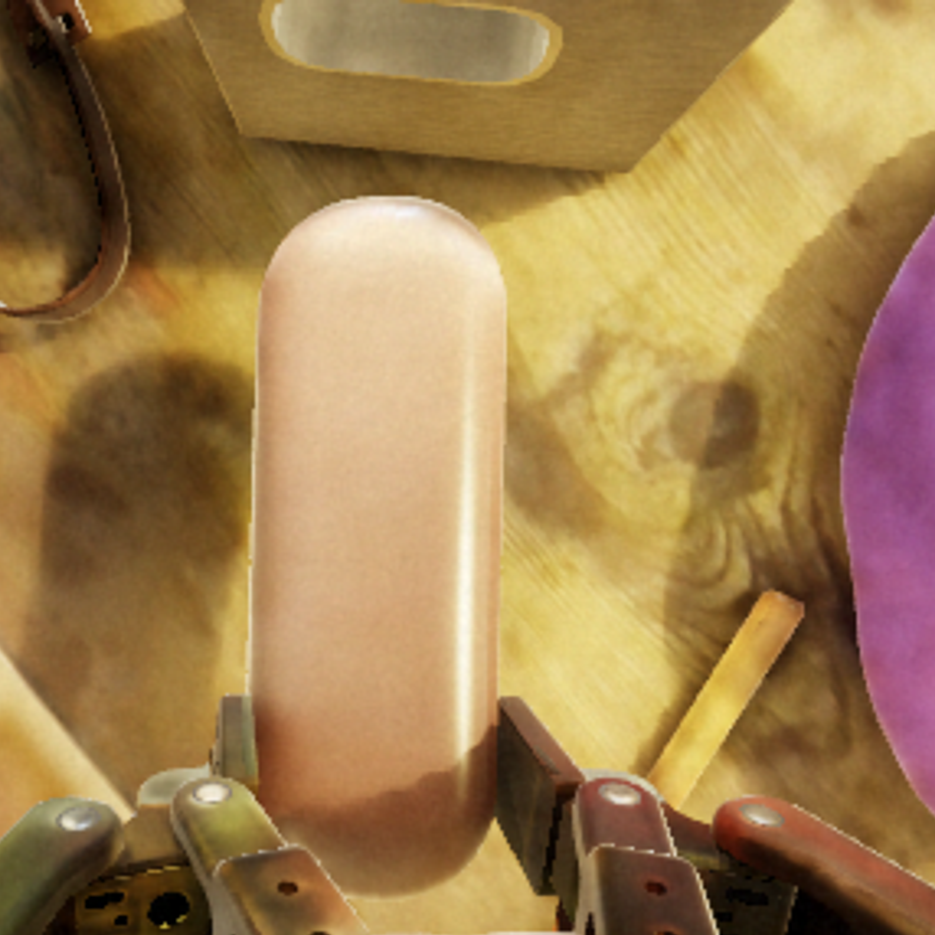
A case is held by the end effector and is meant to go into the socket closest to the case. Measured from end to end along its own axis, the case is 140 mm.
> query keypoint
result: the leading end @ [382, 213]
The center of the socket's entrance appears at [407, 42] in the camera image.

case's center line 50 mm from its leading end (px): [376, 453]
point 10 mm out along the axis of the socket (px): [399, 97]
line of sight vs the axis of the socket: 68°
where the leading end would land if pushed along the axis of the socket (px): [407, 38]
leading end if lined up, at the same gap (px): [382, 216]
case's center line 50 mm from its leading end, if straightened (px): [348, 457]

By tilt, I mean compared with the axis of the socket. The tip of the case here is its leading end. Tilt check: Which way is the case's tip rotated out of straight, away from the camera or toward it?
The tip is rotated 15° away from the camera.

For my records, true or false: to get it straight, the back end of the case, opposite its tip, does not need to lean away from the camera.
False
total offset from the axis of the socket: 1.9 mm
